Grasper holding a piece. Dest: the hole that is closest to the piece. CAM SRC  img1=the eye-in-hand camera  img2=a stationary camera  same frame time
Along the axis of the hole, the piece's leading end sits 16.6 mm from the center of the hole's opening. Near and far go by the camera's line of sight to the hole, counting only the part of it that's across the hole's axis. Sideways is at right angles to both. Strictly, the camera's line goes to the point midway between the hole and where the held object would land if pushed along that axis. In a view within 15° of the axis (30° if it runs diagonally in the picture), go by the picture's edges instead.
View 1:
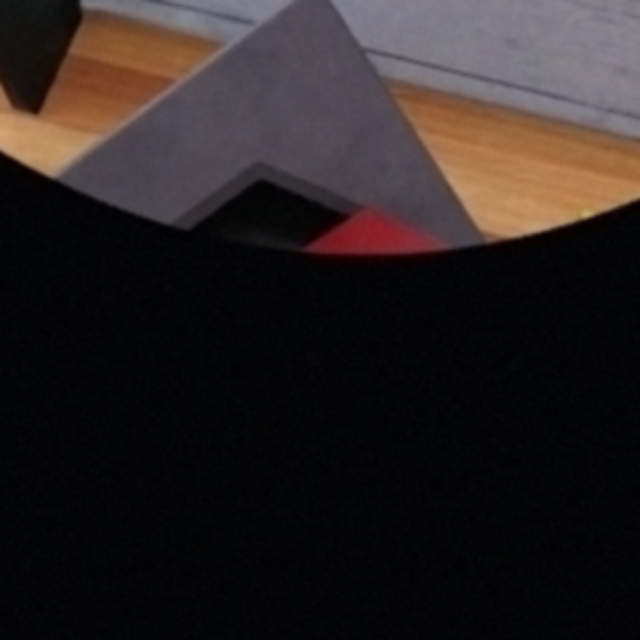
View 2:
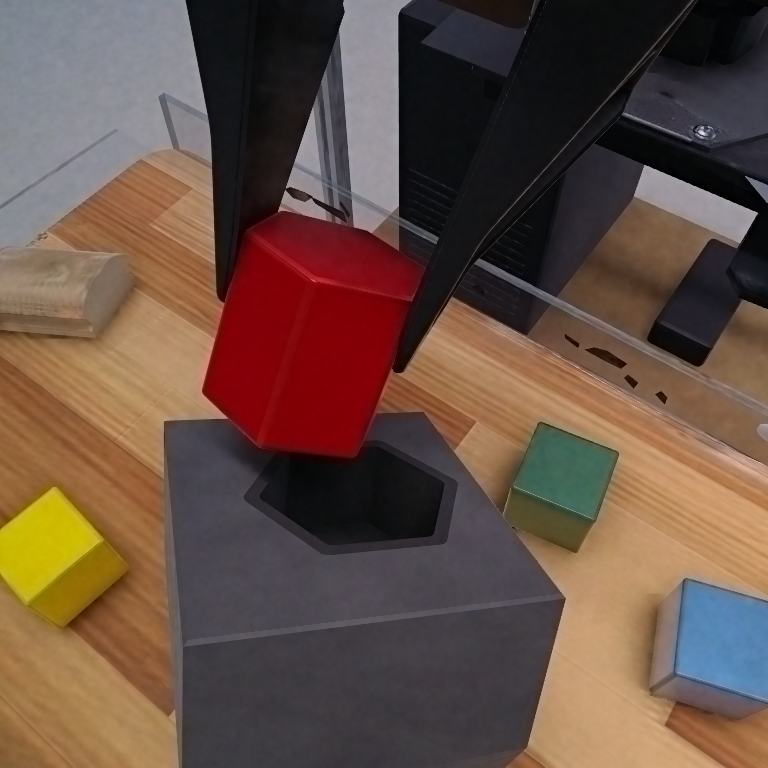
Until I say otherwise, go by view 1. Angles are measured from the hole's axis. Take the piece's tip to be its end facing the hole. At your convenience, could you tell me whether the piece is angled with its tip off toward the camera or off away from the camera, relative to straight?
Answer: Away
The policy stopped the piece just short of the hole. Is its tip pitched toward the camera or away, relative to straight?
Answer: Its tip is pitched away from the camera.
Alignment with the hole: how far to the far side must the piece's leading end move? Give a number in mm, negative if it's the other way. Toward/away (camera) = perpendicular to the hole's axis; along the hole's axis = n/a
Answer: -8
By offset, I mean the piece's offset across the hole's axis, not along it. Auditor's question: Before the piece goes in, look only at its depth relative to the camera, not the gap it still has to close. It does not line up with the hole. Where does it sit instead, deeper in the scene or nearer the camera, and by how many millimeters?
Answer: Deeper in the scene, 8 mm
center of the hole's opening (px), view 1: (273, 288)
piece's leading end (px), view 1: (375, 316)
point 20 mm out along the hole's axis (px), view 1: (281, 320)
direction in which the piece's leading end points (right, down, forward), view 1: [0.09, -0.29, 0.95]
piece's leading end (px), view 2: (292, 407)
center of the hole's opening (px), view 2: (356, 490)
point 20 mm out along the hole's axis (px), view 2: (365, 414)
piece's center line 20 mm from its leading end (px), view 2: (316, 333)
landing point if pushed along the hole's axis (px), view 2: (287, 468)
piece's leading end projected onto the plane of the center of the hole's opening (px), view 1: (359, 290)
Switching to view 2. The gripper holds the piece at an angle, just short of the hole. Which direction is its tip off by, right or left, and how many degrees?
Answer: Left, 12.6 degrees
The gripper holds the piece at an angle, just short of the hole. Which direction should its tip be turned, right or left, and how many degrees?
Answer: Right, 12.6 degrees
